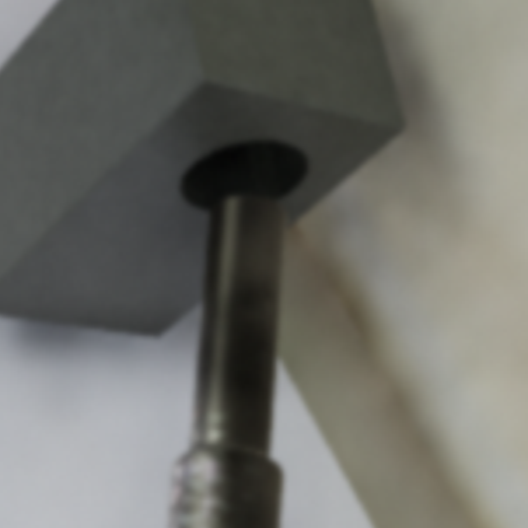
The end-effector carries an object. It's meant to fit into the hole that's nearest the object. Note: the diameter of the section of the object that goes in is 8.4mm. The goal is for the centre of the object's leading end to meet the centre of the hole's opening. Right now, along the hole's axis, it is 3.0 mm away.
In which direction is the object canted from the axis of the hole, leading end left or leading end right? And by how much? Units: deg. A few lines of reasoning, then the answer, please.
Leading end at [248, 214]
30 mm back along its center line: [228, 469]
If it were straight, that would be at [306, 466]
The difference has a component of 77.1 px left
At about 9.82 px/mm, that's 77.1 / 9.82 = 7.9 mm
Its tail end leans asin(7.9 / 30) = 15° that way, so its leading end points right
So: right, 15°
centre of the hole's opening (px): [244, 177]
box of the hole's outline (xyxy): [180, 140, 308, 212]
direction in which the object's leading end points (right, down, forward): [0.07, -0.92, 0.39]
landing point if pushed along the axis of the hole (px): [243, 191]
